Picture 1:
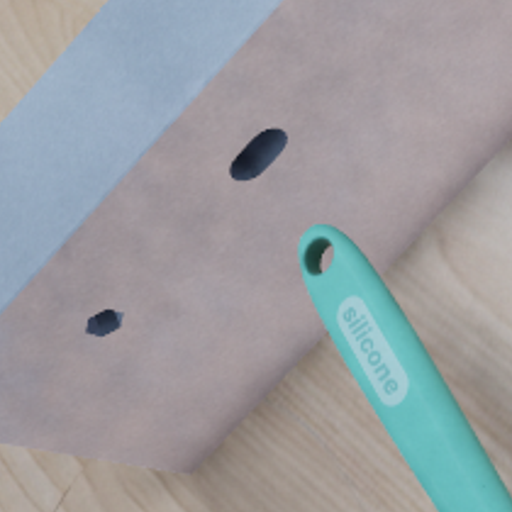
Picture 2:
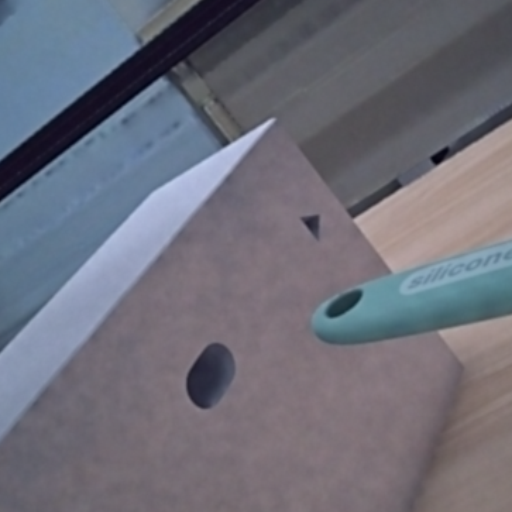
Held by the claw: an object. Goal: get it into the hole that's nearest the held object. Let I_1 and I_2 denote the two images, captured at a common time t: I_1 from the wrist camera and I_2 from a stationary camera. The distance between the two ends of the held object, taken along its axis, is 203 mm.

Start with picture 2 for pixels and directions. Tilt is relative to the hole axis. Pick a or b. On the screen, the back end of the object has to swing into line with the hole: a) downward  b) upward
b
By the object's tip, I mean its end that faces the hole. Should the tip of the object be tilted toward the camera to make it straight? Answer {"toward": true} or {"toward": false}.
{"toward": false}
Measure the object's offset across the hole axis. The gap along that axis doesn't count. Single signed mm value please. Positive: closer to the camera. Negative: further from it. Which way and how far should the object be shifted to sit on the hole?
1.8
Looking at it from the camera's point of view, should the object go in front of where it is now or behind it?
front
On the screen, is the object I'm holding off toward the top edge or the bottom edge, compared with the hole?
top
